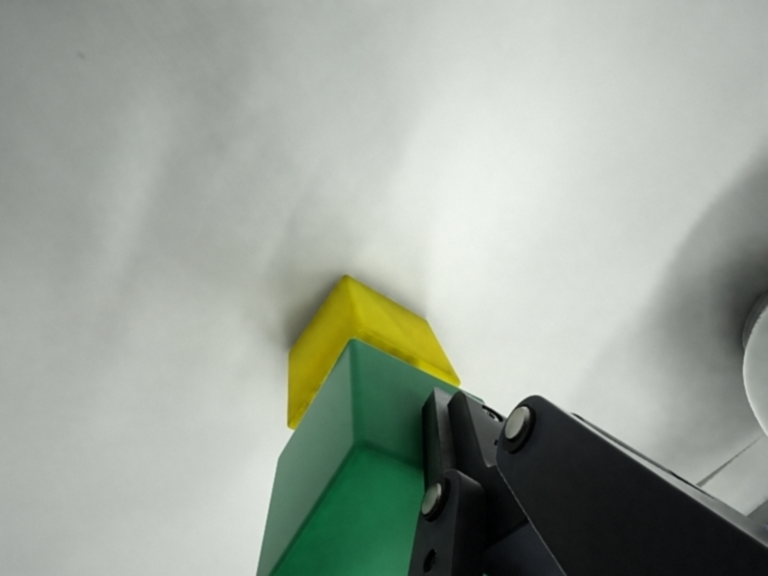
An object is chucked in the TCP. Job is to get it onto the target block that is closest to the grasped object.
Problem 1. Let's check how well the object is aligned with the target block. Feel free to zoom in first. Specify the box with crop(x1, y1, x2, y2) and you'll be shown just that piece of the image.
crop(150, 156, 570, 576)
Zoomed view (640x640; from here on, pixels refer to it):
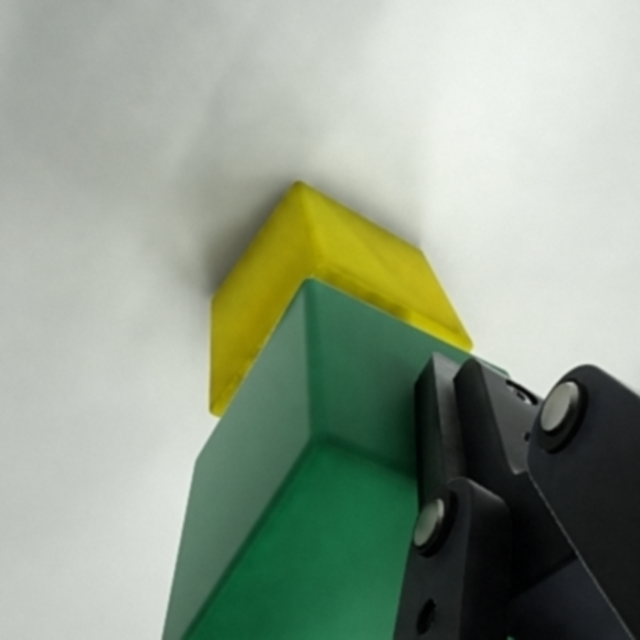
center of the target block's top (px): (344, 381)
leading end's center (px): (351, 414)
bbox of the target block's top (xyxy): [205, 264, 478, 477]
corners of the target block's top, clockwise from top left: (319, 264), (478, 347), (366, 477), (205, 416)
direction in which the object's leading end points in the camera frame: [-0.10, -0.32, 0.94]
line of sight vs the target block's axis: 42 deg
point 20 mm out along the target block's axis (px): (360, 441)
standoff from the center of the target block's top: 21.3 mm
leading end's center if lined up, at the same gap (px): (361, 445)
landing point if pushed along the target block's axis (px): (336, 352)
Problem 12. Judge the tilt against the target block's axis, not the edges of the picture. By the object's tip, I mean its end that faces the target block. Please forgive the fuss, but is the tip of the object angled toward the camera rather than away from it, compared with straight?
No
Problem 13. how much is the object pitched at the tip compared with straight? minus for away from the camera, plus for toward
-8°
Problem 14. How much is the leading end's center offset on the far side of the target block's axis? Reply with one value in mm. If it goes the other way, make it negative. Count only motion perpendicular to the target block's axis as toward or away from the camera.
-9.5
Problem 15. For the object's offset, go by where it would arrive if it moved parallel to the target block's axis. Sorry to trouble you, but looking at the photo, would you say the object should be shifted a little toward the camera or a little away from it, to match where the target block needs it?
away
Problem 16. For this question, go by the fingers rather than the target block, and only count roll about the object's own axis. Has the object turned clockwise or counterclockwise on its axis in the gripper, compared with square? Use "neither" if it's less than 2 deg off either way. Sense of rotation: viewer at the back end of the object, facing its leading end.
neither
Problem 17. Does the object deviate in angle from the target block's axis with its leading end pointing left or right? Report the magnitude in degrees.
4 deg right
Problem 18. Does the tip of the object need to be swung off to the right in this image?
No.
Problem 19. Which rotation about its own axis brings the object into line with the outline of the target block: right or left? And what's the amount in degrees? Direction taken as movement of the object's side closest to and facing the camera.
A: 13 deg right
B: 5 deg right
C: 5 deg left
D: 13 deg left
B
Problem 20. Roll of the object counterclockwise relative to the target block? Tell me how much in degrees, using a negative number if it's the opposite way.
5
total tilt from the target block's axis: 8 deg
